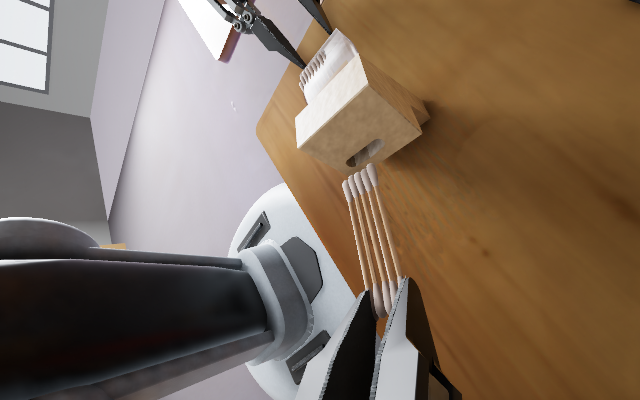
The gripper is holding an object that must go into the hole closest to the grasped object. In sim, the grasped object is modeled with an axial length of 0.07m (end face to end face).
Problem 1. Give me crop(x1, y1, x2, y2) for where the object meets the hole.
crop(200, 80, 470, 350)
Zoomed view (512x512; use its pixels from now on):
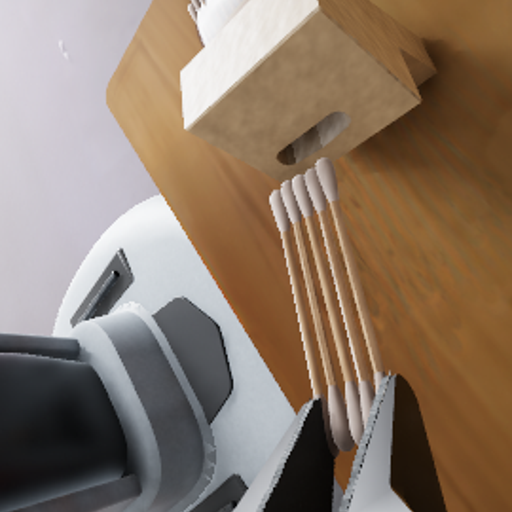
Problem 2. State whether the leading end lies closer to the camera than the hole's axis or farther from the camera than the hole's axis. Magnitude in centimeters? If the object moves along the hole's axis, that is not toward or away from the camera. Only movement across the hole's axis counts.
0.28 cm closer
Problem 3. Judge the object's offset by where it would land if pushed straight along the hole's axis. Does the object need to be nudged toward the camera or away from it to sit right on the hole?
Away from it
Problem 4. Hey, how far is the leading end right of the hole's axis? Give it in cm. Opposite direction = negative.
-0.58
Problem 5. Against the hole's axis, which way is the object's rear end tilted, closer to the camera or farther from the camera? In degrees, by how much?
5° farther
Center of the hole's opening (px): (313, 140)
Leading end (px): (300, 173)
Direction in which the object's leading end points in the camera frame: [-0.12, -0.87, 0.48]
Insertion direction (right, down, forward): [-0.10, -0.83, 0.55]
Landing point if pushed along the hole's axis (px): (292, 139)
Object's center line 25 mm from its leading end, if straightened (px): (318, 252)
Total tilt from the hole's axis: 5°
